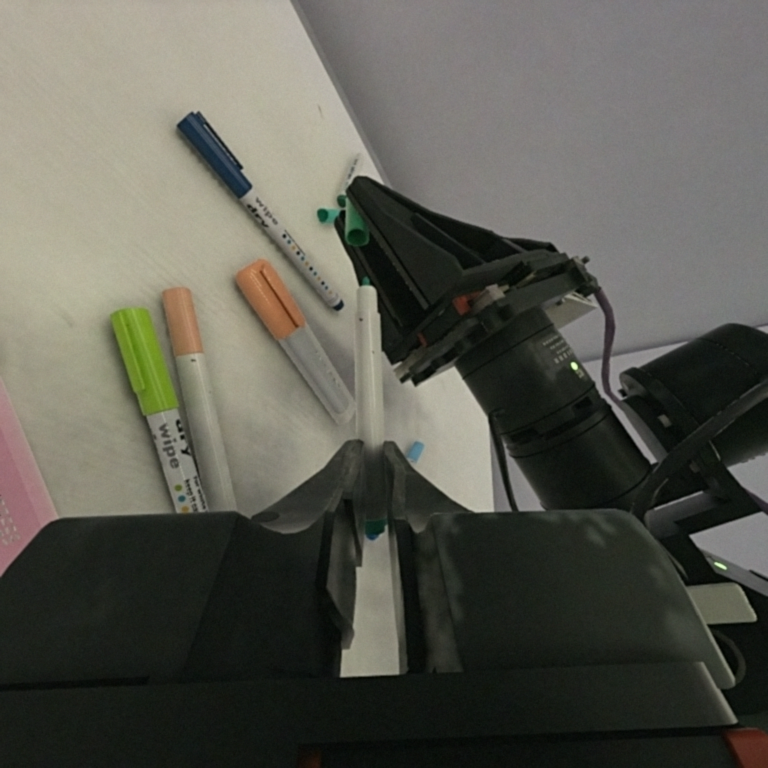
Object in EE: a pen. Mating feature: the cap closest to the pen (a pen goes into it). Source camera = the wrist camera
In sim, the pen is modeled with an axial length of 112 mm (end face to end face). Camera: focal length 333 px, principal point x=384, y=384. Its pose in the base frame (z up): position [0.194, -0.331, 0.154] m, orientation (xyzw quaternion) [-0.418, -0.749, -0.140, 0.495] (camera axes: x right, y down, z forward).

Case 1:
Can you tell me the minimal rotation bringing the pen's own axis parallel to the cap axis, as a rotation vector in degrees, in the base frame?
[3, -7, -14]
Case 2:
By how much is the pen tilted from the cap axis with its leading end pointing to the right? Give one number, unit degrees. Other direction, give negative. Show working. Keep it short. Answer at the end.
Leading end at x=365, y=277
50 mm back along its center line: x=368, y=382
If it were straight, that would be at x=366, y=372
The difference has a component of 2.5 px to the right
At about 2.39 px/mm, that's 2.5 / 2.39 = 1.0 mm
Its back end leans asin(1.0 / 50) = 1° that way, so its leading end points to the left
Answer: -1
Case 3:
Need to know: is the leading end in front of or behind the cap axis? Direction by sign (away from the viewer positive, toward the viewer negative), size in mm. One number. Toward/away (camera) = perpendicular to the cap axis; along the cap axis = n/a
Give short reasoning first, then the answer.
Leading end at x=365, y=277, cap at x=357, y=237
Gap along the axis ≈ 28.7 mm
Pushed straight in, it lands at x=365, y=234
Its miss has a component of 3.3 px toward the viewer
Scale that way ≈ 1.66 px/mm
Offset = 3.3 / 1.66 = 2.0 mm
Answer: -2.0
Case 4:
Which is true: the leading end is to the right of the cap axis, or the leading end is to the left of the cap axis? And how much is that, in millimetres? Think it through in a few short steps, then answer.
Leading end at x=365, y=277, cap at x=357, y=237
Gap along the axis ≈ 28.7 mm
Pushed straight in, it lands at x=365, y=234
Its miss has a component of 8.1 px to the right
Scale that way ≈ 1.98 px/mm
Offset = 8.1 / 1.98 = 4.1 mm
Answer: right, 4.1 mm
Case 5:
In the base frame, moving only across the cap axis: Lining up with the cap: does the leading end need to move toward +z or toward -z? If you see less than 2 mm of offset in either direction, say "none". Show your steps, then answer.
Move to the right ≈ -4.1 mm, along [-0.20, 0.52, 0.83]
Move away from the viewer ≈ 2.0 mm, along [-0.21, 0.80, -0.56]
z: -4.1 × 0.83 + 2.0 × -0.56 = -4.5 mm
Answer: -z
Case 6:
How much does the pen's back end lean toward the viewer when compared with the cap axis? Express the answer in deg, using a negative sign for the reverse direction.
-16
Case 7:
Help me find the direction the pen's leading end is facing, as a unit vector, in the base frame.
[-0.86, -0.51, 0.09]
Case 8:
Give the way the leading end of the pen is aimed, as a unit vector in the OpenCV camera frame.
[-0.04, -0.98, 0.18]
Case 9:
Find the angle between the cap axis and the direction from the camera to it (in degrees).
40 degrees
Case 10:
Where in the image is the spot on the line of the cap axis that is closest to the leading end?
x=357, y=280
